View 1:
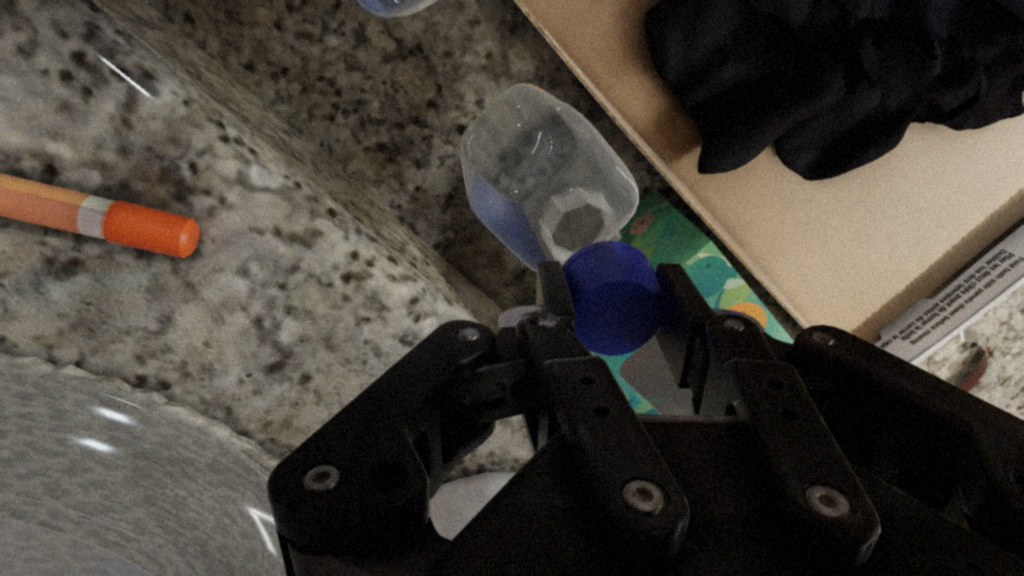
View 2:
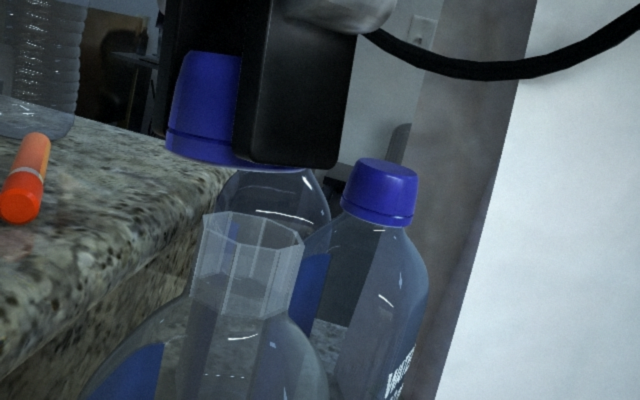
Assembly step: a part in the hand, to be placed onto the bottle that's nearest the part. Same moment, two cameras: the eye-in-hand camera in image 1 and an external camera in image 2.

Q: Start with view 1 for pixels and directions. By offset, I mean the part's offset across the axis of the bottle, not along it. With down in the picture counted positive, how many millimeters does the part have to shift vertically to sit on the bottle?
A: -10.4 mm
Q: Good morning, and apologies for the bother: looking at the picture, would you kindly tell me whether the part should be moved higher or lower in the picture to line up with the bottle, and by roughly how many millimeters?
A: Higher, by 10.4 mm
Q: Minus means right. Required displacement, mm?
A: 2.6 mm
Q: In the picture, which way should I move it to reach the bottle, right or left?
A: left
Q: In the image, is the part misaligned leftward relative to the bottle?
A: No
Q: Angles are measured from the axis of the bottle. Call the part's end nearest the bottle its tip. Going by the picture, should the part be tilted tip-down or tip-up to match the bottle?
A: tip-down
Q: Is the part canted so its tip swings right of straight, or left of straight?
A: Right
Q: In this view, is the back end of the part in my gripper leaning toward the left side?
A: Yes
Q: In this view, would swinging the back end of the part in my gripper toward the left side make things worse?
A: Yes
